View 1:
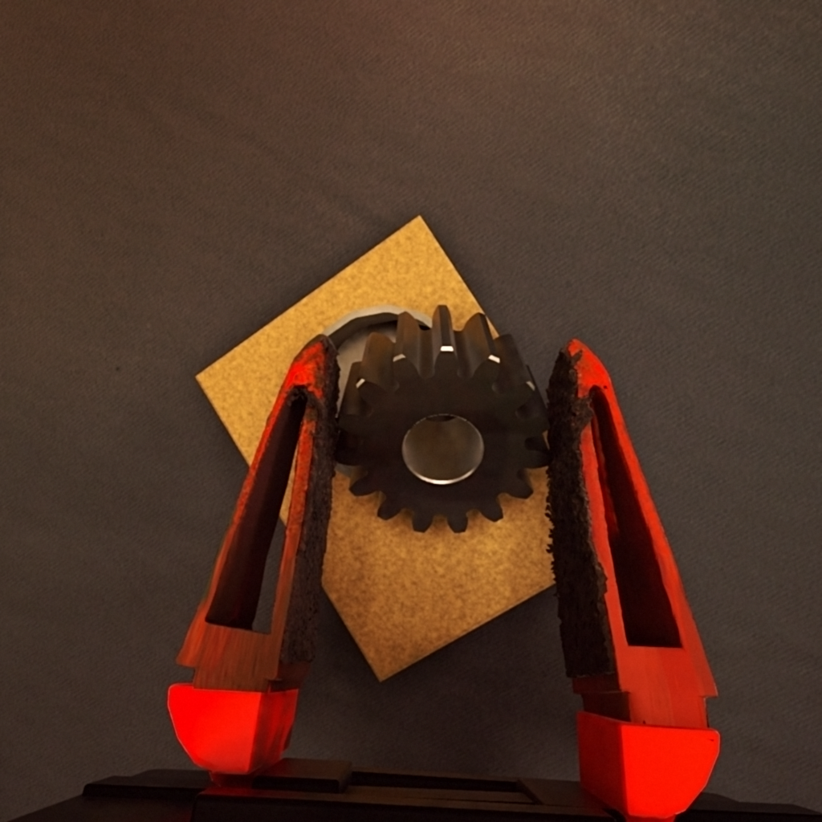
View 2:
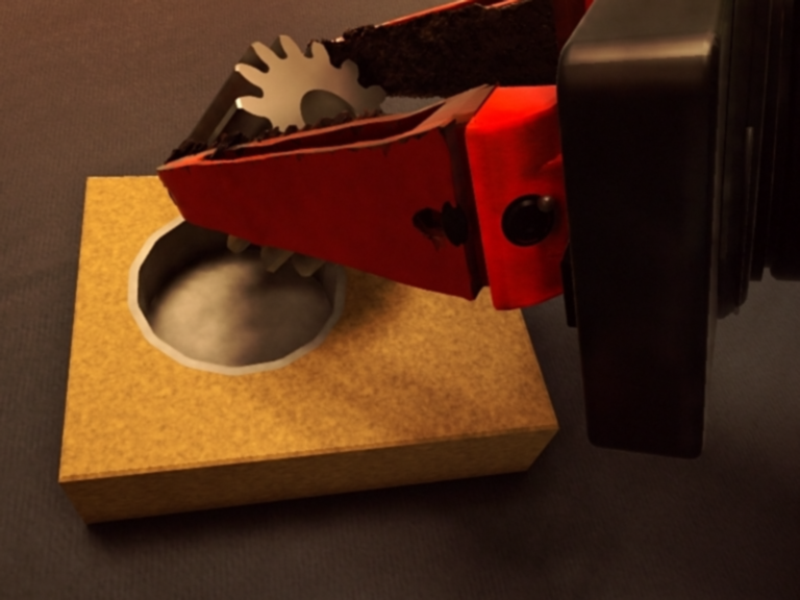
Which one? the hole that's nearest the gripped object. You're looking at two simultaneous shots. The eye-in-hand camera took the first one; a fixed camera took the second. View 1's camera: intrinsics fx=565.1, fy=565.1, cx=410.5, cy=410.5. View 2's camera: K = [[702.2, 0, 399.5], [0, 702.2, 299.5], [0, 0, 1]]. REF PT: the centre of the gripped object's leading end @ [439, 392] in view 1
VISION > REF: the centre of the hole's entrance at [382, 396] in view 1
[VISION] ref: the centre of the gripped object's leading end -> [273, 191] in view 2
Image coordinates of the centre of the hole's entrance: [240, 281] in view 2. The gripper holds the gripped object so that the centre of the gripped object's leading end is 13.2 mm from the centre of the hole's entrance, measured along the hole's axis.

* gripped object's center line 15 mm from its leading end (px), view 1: [441, 424]
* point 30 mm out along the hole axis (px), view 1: [350, 396]
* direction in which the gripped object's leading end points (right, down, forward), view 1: [0.02, -0.47, 0.88]
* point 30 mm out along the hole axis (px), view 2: [235, 185]
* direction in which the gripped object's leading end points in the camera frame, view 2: [-0.60, 0.43, 0.67]
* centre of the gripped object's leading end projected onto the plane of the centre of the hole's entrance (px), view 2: [273, 230]
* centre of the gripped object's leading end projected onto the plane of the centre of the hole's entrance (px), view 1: [445, 393]
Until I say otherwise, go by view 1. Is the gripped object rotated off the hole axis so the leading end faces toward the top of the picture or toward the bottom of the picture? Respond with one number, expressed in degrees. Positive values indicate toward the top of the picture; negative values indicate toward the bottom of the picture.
+27
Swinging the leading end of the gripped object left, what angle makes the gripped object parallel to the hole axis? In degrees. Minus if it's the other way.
-8
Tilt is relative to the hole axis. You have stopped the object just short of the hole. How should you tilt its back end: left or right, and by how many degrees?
Left, 8°
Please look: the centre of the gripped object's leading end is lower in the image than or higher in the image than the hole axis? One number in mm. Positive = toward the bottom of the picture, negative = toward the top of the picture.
-0.8
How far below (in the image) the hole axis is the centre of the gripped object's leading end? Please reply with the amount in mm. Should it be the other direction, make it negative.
-0.8
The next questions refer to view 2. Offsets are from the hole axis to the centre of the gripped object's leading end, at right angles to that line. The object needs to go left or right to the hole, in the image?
Left
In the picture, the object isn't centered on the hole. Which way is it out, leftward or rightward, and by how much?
Rightward, 7.5 mm
